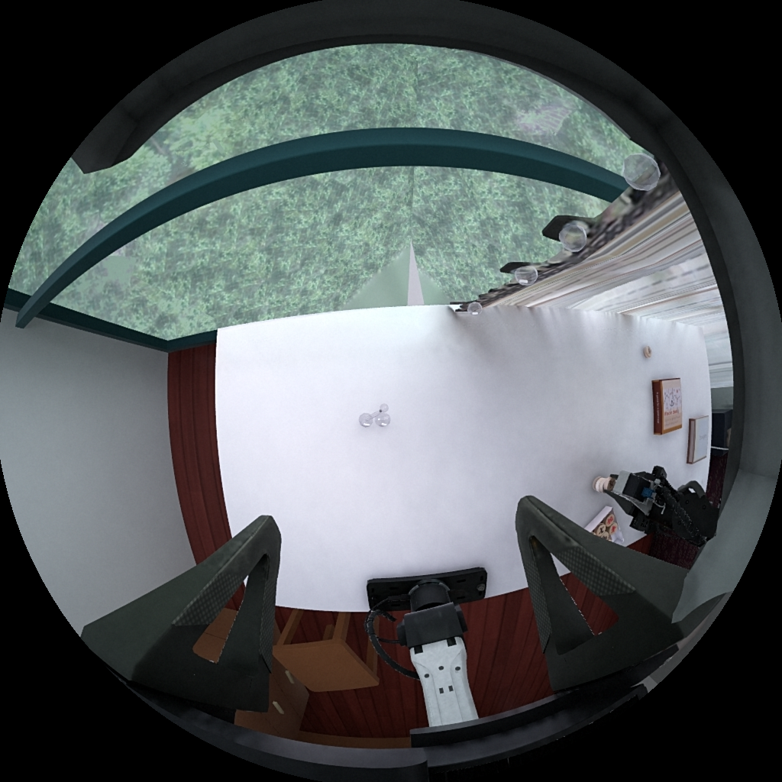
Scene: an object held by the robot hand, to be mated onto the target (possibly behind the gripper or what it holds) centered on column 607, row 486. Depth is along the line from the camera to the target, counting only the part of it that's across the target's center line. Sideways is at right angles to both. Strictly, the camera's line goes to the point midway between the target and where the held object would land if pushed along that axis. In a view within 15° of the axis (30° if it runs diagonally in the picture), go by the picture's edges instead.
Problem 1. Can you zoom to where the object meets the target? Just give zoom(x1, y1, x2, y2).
zoom(570, 430, 670, 530)
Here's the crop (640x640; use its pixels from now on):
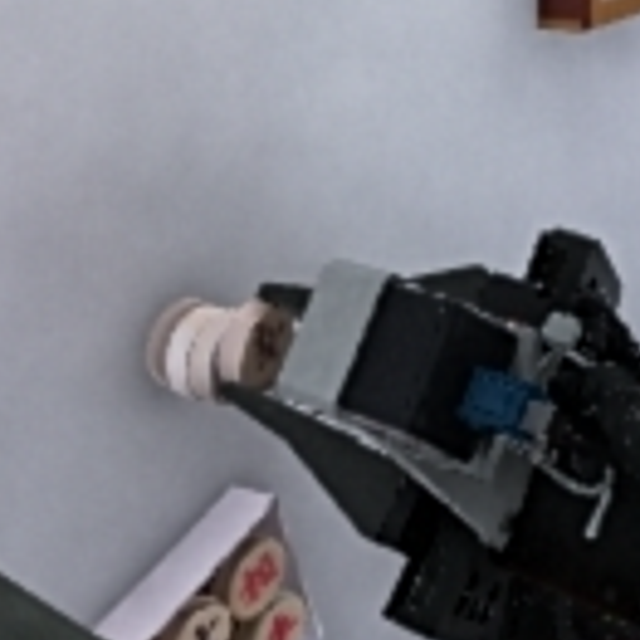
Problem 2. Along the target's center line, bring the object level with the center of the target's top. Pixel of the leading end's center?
[241, 341]
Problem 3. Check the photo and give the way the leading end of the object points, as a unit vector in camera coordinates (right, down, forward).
[-0.04, 0.03, 1.00]
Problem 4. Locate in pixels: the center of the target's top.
[239, 361]
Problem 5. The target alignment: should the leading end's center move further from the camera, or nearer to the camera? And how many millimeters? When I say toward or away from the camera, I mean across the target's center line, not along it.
Can't tell exactly from this view: somewhere between 3 mm nearer and 7 mm further. A closer look or another angle would help.
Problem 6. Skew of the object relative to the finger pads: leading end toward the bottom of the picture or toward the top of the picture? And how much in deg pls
Hard to tell from this view: probably between 12.0° up and 20.0° down. A closer look or another angle would help.
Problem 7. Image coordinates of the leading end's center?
[245, 343]
